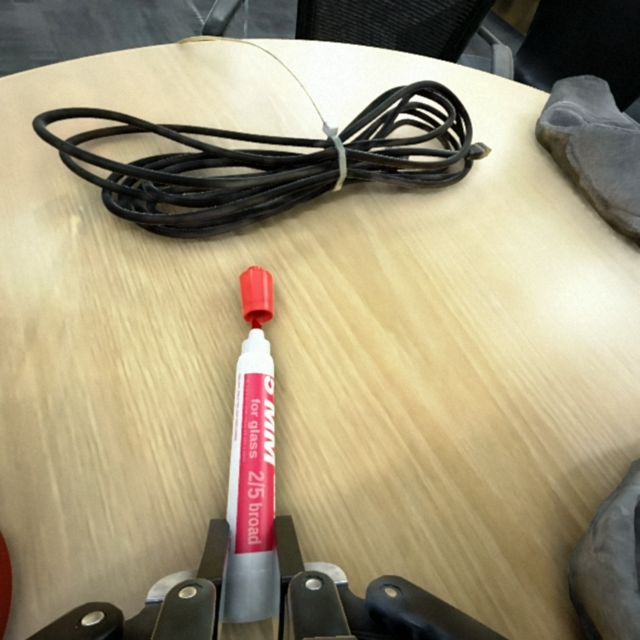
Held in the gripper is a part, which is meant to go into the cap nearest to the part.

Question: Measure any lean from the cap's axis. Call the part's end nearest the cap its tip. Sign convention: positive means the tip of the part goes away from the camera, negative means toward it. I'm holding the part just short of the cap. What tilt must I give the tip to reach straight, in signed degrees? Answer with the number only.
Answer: -2
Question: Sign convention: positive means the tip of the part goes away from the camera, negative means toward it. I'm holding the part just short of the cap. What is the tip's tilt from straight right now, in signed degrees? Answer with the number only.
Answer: 2
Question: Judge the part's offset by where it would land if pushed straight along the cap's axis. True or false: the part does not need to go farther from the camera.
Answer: False
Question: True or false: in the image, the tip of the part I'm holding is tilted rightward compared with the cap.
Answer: True
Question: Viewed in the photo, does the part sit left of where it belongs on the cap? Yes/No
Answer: Yes
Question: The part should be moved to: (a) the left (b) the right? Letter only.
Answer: b
